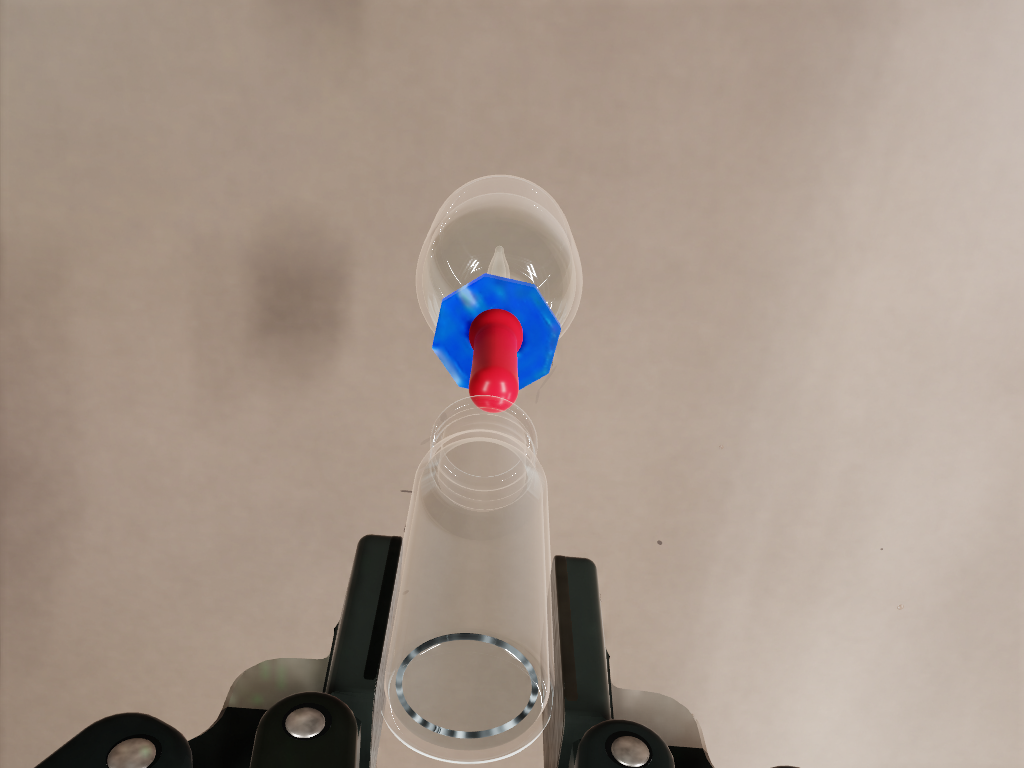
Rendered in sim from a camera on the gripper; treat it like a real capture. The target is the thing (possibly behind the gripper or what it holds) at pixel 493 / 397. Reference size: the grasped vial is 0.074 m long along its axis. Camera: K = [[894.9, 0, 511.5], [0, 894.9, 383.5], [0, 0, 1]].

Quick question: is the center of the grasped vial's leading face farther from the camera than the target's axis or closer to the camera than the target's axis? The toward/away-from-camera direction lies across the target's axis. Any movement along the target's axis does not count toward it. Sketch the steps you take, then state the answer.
Leading end at [484, 439], target at [493, 397]
Gap along the axis ≈ 27.9 mm
Pushed straight on, it lands at [487, 386]
Its miss has a component of 10.6 px closer to the camera
Scale that way ≈ 3.66 px/mm
Offset = 10.6 / 3.66 = 2.9 mm
=> Closer

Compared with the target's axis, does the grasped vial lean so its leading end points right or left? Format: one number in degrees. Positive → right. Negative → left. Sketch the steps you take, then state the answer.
Leading end at [484, 439]
50 mm back along its center line: [473, 594]
If it were straight, that would be at [475, 581]
The difference has a component of 1.9 px left
At about 5.94 px/mm, that's 1.9 / 5.94 = 0.3 mm
Its tail end leans asin(0.3 / 50) = 0° that way
=> 0

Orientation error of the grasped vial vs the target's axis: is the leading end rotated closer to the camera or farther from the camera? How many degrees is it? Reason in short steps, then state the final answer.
Leading end at [484, 439]
50 mm back along its center line: [473, 594]
If it were straight, that would be at [475, 581]
The difference has a component of 14.3 px farther from the camera
At about 4.83 px/mm, that's 14.3 / 4.83 = 3.0 mm
Its tail end leans asin(3.0 / 50) = 3° that way, so its leading end points closer to the camera
=> Closer, 3°

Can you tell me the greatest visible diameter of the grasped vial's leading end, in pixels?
107 px

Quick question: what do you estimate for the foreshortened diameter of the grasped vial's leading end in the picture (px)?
90 px

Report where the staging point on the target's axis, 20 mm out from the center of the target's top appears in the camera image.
[491, 435]

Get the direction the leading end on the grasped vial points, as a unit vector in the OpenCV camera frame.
[0.01, -0.47, 0.88]

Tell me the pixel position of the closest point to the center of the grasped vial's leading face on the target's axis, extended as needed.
[490, 451]

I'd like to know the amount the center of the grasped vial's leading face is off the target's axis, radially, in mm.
3.3 mm
